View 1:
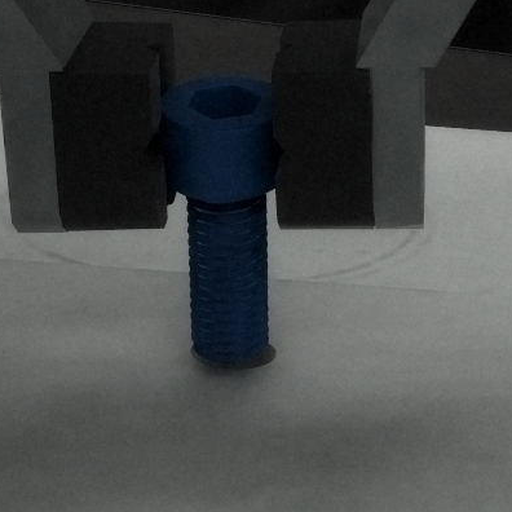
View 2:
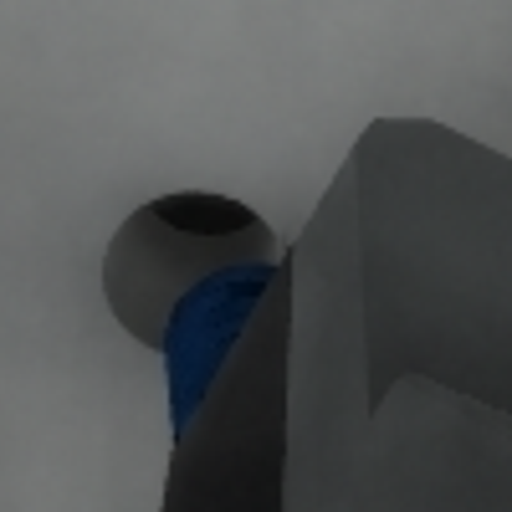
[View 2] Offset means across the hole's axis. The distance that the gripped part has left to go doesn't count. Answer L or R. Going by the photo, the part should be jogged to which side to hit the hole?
L
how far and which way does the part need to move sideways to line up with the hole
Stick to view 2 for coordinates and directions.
3 mm left
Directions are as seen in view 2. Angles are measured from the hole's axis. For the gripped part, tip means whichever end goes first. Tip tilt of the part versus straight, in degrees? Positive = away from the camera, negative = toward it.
-6.8°
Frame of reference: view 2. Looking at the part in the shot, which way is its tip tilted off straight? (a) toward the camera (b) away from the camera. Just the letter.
a
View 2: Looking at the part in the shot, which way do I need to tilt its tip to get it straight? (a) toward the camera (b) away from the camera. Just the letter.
b
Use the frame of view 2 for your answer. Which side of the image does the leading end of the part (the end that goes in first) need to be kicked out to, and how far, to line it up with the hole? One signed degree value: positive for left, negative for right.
-7.6°
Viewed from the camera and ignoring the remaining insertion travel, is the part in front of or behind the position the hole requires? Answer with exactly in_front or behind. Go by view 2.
behind
